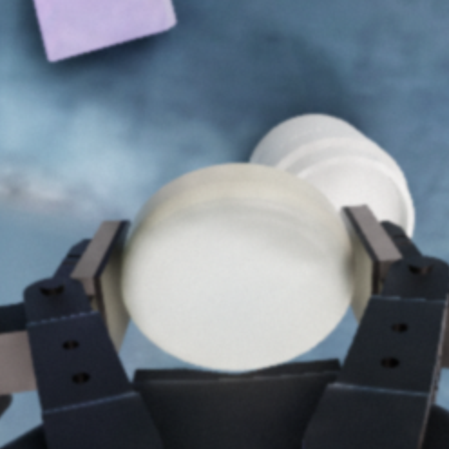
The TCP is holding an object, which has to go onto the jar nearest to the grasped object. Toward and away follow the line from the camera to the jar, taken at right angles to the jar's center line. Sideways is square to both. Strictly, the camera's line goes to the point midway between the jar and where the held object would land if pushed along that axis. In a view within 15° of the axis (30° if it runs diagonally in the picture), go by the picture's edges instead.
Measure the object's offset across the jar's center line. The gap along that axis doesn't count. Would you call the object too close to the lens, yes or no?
Yes
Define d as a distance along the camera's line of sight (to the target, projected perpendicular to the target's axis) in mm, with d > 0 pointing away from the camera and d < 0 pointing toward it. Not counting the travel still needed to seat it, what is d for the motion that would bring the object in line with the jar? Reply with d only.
14.2
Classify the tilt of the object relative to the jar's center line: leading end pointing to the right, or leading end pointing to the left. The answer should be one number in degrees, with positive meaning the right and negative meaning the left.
6.6
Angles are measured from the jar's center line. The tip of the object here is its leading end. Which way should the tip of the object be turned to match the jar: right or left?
Left
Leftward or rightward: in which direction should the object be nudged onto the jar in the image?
Rightward
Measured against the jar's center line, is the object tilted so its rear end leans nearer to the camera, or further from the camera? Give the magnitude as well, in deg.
further, 9.6°
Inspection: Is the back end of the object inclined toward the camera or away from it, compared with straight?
The back end is inclined 9.6° away from the camera.
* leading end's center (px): [237, 261]
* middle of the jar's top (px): [342, 229]
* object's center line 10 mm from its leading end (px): [238, 287]
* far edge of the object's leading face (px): [274, 334]
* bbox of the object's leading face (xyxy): [125, 162, 347, 340]
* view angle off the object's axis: 37.3°
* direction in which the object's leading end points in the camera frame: [0.02, -0.38, 0.93]
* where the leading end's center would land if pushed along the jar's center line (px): [231, 225]
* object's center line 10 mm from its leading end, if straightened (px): [240, 280]
